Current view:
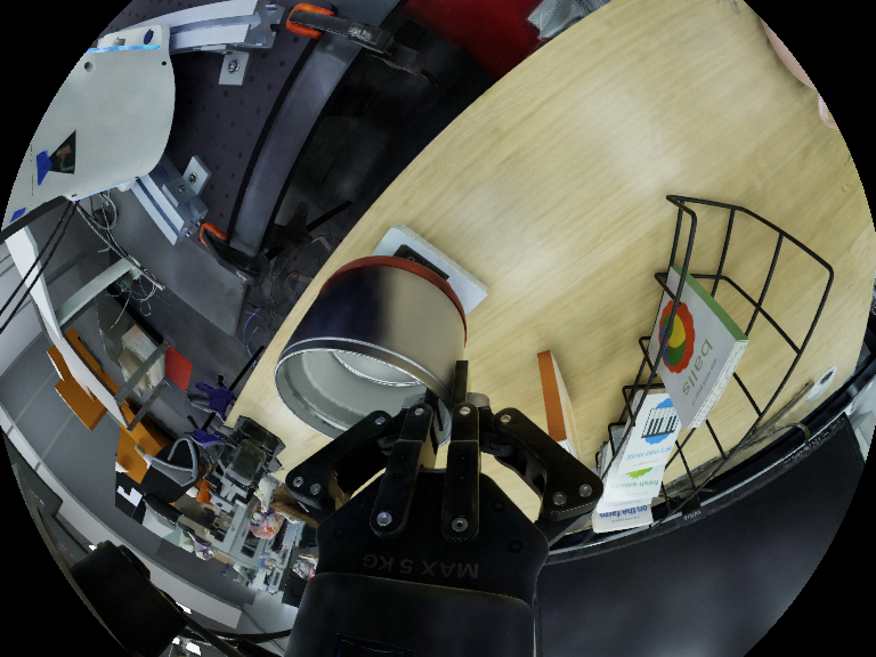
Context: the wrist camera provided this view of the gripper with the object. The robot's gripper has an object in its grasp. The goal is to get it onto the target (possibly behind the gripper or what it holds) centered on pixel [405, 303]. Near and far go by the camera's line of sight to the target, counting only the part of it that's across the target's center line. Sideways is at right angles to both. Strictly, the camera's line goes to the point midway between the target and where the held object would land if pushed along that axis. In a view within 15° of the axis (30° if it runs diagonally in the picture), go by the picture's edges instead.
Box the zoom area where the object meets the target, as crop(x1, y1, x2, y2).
crop(260, 180, 570, 490)
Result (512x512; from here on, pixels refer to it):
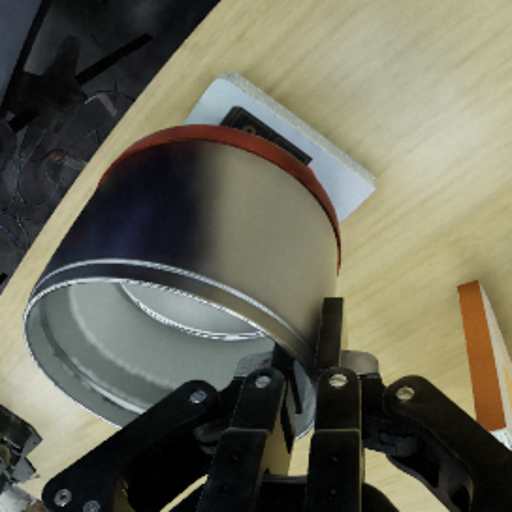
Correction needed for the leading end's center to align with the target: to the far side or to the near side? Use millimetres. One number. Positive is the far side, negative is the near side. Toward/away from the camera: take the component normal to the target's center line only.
-4
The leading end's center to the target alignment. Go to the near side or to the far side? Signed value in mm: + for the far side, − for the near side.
-4
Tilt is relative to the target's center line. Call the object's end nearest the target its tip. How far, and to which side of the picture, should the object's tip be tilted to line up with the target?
3° to the right
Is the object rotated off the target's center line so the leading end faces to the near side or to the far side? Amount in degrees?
Near side, 6 deg
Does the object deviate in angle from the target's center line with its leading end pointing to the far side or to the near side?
Near side
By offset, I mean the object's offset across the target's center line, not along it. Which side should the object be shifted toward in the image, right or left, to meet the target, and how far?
Right, 4 mm
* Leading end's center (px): x=218, y=228
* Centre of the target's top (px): x=239, y=203
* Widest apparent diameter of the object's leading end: 239 px
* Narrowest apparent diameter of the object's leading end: 175 px
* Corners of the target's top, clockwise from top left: x=218, y=71, x=376, y=189, x=256, y=304, x=122, y=216
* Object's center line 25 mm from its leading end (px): x=204, y=266
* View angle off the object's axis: 44 deg
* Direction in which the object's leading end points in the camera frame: [0.13, -0.68, 0.72]
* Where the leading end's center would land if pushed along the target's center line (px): x=228, y=206
